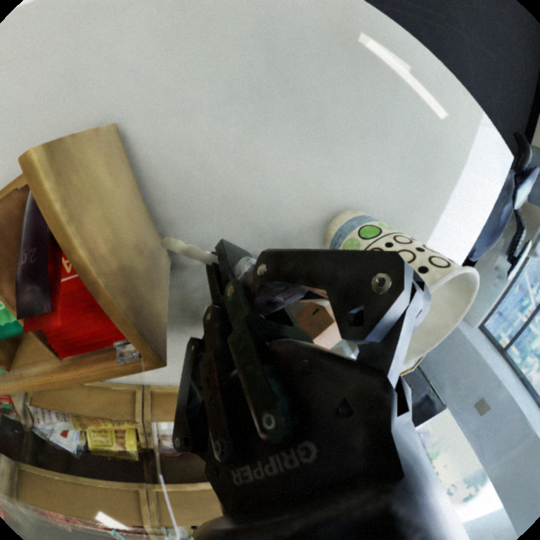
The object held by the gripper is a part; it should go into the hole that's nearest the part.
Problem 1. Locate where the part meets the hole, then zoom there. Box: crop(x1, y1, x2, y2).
crop(290, 240, 390, 340)
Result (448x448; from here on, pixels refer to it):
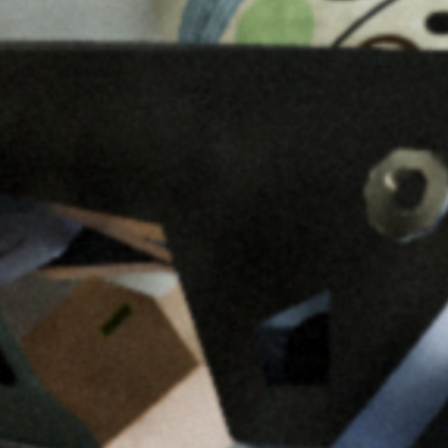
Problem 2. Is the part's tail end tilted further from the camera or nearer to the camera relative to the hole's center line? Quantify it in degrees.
Hard to tell from this view: somewhere between 1° further and 29° further. I'd look again from closer, or from another side.
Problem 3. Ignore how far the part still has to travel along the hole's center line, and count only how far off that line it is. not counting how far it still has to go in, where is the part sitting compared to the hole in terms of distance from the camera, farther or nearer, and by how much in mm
nearer, 10 mm
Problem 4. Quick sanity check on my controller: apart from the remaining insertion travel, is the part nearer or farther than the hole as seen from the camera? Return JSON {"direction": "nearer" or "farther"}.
{"direction": "nearer"}
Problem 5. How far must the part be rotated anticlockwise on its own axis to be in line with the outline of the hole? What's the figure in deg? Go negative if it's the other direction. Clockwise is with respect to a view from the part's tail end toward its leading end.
-8
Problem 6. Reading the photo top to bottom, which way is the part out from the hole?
Toward the top
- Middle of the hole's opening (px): (116, 320)
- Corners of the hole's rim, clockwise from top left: (99, 328), (127, 303), (133, 312), (105, 337)
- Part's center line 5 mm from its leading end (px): (157, 279)
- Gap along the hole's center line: 1 mm
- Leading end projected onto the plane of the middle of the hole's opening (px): (175, 286)
